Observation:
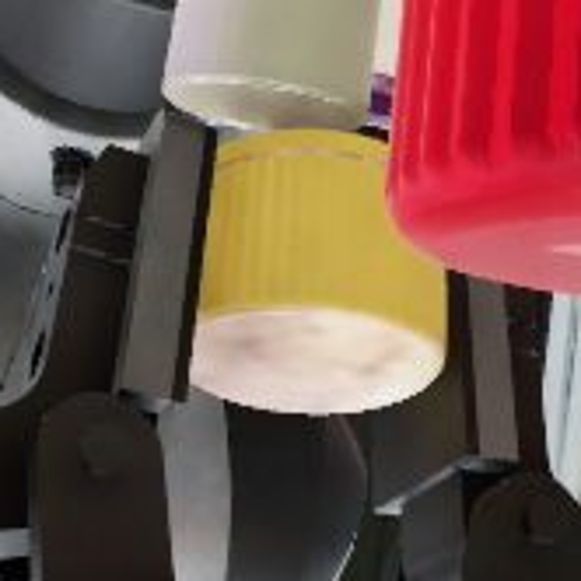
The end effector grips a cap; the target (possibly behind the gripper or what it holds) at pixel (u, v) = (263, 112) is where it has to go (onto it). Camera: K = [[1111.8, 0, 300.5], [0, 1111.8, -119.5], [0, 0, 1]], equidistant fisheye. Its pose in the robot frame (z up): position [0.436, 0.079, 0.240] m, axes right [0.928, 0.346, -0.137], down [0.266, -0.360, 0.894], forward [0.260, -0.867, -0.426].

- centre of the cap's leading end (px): (313, 202)
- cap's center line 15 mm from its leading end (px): (307, 311)
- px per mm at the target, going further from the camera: 1.9
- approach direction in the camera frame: [0.14, -0.89, 0.43]
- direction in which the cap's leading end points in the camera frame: [0.05, -0.66, 0.75]
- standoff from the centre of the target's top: 10.0 mm
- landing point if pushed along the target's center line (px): (323, 124)

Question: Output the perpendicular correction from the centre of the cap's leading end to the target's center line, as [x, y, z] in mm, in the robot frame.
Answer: [-8.0, -0.2, 0.0]

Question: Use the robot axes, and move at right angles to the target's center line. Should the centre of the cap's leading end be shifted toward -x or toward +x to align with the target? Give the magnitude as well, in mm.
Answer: -x, 8.0 mm

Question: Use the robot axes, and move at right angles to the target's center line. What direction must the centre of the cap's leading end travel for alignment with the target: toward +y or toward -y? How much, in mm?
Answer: -y, 0.2 mm

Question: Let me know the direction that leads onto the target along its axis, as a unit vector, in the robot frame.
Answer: [0.00, 0.00, -1.00]

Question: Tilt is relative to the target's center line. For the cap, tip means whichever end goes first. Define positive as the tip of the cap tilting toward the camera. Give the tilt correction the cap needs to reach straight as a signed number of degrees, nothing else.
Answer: 23
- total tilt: 23°
